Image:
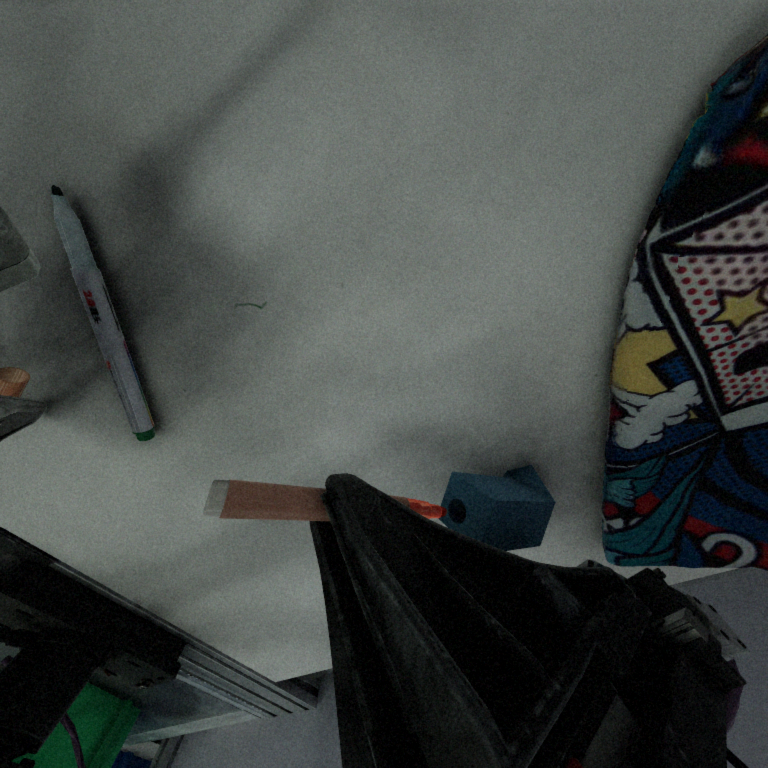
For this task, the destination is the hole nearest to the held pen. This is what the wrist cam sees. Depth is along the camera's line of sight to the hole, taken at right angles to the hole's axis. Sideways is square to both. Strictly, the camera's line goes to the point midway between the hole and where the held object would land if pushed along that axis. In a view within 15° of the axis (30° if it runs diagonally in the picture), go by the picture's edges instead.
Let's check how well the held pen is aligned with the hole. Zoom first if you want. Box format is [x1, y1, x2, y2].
[400, 460, 500, 560]
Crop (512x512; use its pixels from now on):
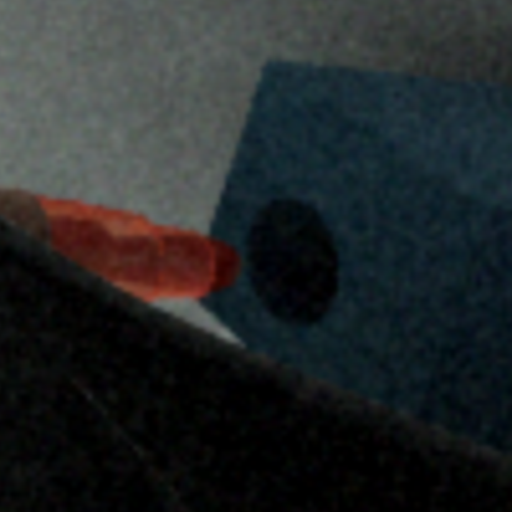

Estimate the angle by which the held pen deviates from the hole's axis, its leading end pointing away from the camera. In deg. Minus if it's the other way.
-4

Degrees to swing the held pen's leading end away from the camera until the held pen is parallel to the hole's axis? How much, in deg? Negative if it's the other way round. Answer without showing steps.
4

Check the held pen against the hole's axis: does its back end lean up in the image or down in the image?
Up

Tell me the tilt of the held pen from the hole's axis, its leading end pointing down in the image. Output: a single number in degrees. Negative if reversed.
3
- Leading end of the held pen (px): [238, 264]
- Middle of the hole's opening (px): [291, 261]
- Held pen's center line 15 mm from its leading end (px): [119, 257]
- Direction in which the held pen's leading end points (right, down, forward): [0.85, 0.26, 0.46]
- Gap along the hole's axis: 8 mm
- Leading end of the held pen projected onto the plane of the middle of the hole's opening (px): [292, 264]
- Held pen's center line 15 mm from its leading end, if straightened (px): [127, 265]
